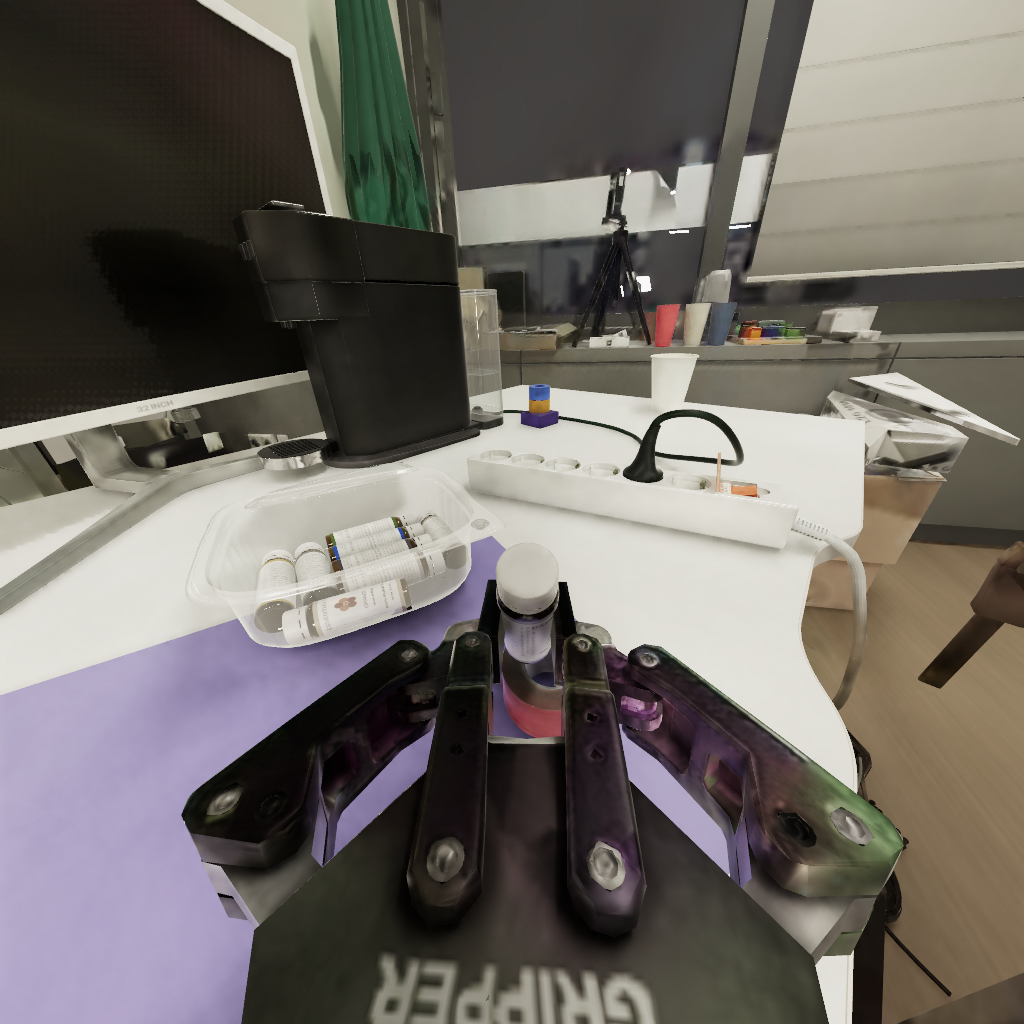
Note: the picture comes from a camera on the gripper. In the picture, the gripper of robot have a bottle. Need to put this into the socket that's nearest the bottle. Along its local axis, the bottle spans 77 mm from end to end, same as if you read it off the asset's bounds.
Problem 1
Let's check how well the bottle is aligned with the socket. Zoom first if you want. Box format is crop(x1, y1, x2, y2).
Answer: crop(380, 400, 690, 710)
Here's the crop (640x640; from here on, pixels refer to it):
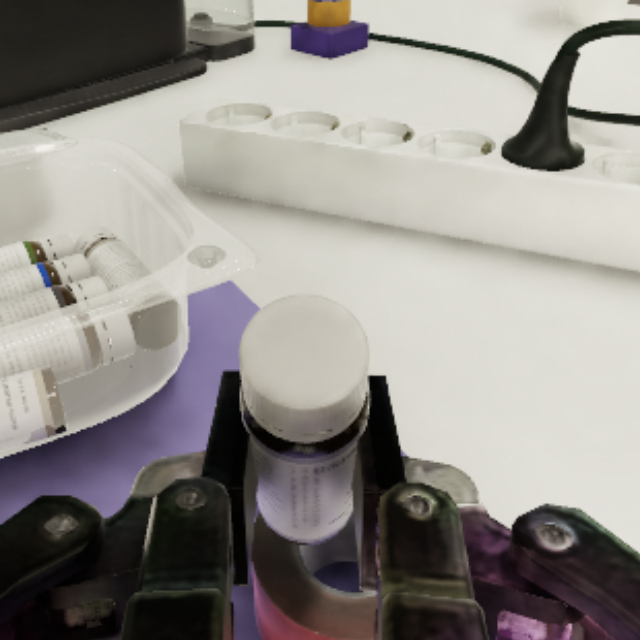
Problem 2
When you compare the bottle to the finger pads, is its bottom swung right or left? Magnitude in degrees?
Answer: 0°
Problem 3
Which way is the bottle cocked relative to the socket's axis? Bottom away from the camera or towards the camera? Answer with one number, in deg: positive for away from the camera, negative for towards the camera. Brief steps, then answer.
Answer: If it were straight, the bottle would be seen about 42° from end-on
It's seen about 17° from end-on
Its rear end leans 42 - 17 = 25° towards the camera, so its bottom points away from the camera
Answer: +25
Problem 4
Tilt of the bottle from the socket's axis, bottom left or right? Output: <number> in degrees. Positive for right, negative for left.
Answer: -1
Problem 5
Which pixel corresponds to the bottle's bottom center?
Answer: (305, 496)
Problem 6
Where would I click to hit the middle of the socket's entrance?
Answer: (353, 543)
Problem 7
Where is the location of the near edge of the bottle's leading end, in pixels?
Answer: (304, 546)
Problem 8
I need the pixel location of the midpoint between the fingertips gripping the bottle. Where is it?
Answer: (305, 414)
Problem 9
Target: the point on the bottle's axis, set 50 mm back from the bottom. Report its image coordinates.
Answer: (304, 414)
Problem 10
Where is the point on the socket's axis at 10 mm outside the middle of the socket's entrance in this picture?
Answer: (354, 516)
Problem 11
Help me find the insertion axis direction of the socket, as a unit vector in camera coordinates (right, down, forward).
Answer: [0.03, 0.88, 0.48]
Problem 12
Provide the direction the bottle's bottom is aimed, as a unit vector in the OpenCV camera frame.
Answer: [0.04, 0.60, 0.80]
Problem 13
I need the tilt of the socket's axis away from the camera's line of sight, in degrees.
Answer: 39°
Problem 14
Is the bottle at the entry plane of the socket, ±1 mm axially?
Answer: No
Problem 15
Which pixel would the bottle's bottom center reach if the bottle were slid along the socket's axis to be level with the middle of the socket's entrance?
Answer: (306, 540)
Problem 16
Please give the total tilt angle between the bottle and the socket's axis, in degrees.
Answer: 25°
